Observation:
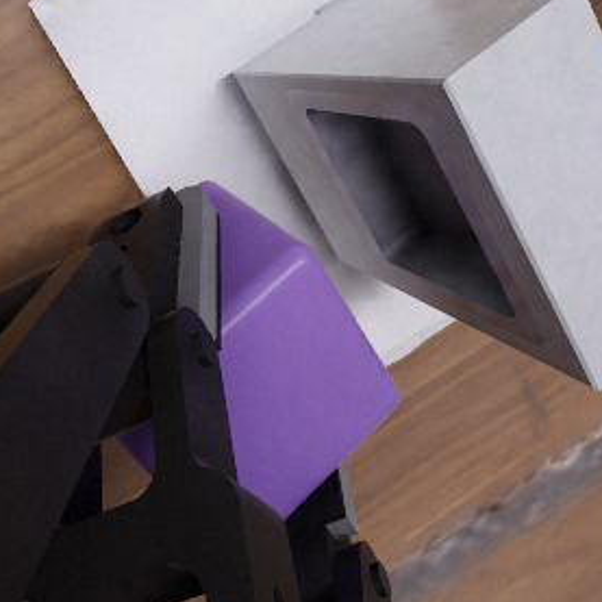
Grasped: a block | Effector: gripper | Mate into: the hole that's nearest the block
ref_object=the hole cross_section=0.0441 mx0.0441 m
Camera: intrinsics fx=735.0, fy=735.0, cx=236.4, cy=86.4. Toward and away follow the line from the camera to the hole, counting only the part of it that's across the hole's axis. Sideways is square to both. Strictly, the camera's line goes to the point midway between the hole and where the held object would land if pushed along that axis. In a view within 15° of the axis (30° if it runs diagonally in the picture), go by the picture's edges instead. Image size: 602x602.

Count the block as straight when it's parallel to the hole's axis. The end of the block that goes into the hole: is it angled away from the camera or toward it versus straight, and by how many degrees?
Toward the camera, 3°

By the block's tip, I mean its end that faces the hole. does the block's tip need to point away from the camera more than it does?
yes

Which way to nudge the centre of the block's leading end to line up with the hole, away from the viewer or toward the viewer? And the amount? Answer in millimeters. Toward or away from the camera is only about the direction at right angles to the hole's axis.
Toward, 0.3 mm

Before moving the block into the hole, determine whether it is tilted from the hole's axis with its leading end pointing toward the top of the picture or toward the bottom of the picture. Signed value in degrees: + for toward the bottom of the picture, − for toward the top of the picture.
-3

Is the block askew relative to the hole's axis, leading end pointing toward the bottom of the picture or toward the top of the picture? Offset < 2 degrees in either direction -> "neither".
Up

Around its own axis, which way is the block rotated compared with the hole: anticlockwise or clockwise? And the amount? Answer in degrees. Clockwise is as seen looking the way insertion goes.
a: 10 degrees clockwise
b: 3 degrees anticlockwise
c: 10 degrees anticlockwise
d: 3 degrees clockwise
a

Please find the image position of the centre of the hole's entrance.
(400, 204)

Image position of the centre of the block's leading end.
(302, 278)

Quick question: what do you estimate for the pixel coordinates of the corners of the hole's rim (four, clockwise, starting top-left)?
(302, 107), (418, 123), (520, 322), (387, 261)

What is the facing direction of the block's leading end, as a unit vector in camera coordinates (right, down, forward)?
[0.76, -0.59, 0.27]

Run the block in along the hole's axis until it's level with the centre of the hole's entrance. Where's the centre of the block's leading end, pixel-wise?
(397, 202)

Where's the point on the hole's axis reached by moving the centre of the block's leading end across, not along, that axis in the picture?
(304, 280)

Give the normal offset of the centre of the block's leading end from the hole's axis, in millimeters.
0.6 mm
